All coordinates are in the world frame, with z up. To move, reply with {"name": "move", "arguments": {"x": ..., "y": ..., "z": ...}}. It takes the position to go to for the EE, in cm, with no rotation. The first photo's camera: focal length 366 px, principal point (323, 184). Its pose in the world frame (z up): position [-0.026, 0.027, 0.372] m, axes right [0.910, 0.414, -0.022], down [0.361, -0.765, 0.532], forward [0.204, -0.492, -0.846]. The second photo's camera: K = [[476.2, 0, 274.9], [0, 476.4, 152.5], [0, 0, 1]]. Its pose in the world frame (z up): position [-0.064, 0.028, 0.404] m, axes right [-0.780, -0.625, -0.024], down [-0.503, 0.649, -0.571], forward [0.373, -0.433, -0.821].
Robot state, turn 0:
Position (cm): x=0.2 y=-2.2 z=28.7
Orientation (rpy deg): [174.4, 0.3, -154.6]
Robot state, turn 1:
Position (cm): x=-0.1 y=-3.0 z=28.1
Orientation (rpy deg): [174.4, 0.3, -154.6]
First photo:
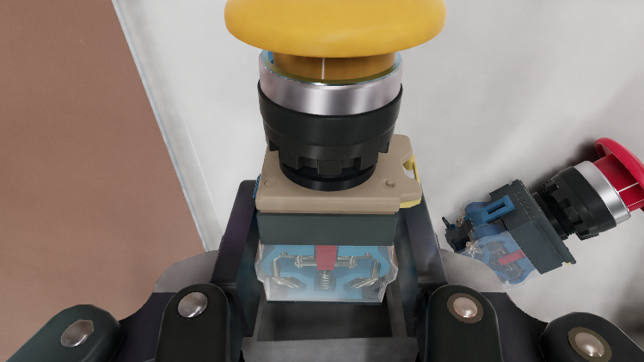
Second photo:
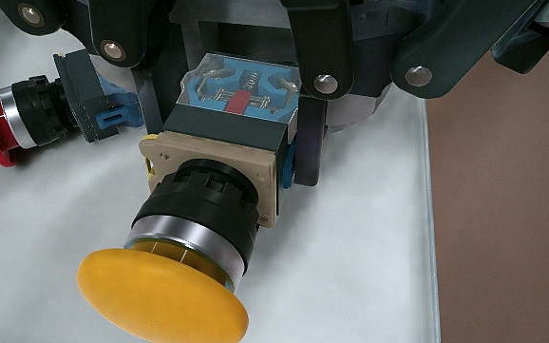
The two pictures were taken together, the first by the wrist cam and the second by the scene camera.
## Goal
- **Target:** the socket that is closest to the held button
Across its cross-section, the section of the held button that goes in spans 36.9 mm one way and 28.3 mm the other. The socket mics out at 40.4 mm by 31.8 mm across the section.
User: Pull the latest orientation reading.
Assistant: [174.4, 0.3, -154.6]
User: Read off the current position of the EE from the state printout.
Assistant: x=-0.1 y=-3.0 z=28.1
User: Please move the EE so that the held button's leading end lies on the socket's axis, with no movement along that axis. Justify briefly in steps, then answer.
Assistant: Now at x=-0.1 y=-3.0 z=28.1
Move by x=0.0 y=0.0 z=0.3
x: -0.1 + 0.0 = -0.1
y: -3.0 + 0.0 = -3.0
z: 28.1 + 0.3 = 28.4
=> {"name": "move", "arguments": {"x": -0.1, "y": -3.0, "z": 28.4}}
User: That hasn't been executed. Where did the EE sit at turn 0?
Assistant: x=0.2 y=-2.2 z=28.7
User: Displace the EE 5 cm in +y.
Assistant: {"name": "move", "arguments": {"x": -0.1, "y": 2.0, "z": 28.1}}
